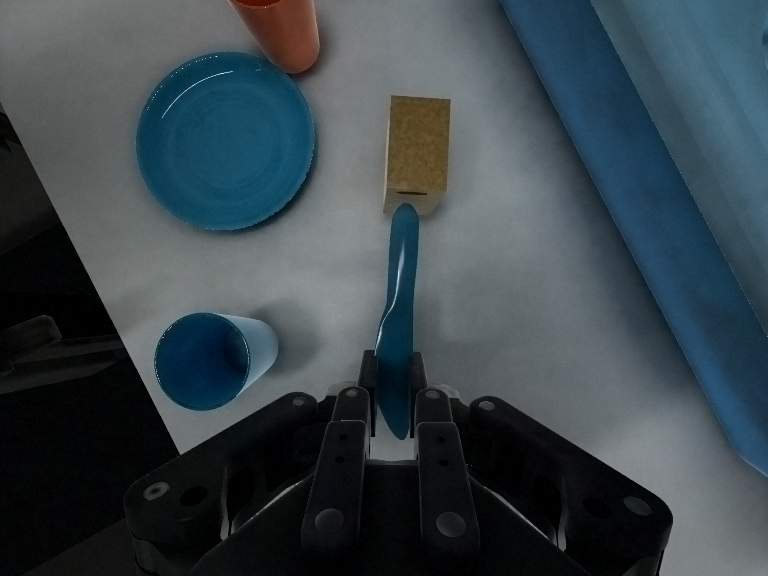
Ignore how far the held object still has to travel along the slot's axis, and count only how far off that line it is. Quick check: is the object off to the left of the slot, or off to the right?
It's off to the left.

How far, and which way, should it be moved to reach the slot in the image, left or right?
2 mm right

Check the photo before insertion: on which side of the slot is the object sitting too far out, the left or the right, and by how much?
The left, 2 mm

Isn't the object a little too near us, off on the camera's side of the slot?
No

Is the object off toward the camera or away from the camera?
away from the camera
